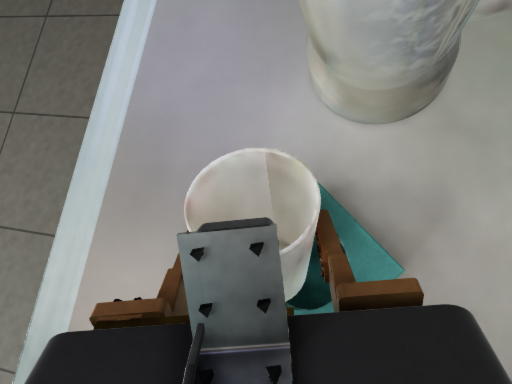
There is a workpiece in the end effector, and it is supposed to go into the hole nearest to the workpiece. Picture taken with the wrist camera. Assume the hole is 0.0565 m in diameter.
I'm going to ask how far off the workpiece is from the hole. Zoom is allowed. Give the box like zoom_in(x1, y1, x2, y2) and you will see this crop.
zoom_in(130, 154, 360, 384)
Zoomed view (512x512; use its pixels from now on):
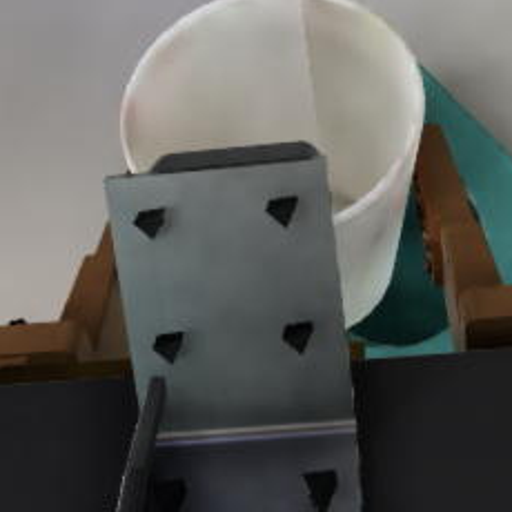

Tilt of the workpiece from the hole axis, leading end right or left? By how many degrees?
left, 4°

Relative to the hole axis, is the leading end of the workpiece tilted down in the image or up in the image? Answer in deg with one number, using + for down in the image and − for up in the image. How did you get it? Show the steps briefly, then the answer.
Leading end at (311, 257)
50 mm back along its center line: (287, 165)
If it were straight, that would be at (267, 241)
The difference has a component of 77.3 px up in the image
At about 4.58 px/mm, that's 77.3 / 4.58 = 16.9 mm
Its rear end leans asin(16.9 / 50) = 20° that way, so its leading end points down in the image
Final answer: +20

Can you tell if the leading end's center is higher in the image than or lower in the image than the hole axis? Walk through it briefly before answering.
Leading end at (311, 257), hole at (382, 241)
Gap along the axis ≈ 9.5 mm
Pushed straight in, it lands at (318, 260)
Its miss has a component of 17.4 px down in the image
Scale that way ≈ 3.66 px/mm
Offset = 17.4 / 3.66 = 4.8 mm
Final answer: lower

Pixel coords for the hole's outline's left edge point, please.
(282, 243)

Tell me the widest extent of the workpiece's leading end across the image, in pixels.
163 px

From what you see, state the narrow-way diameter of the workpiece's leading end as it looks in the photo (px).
151 px

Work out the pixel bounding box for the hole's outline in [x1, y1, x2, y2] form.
[283, 141, 486, 348]

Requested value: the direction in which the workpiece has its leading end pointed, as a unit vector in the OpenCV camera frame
[0.14, 0.57, 0.81]

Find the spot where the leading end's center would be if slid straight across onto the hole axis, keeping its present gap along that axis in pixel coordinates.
(378, 238)
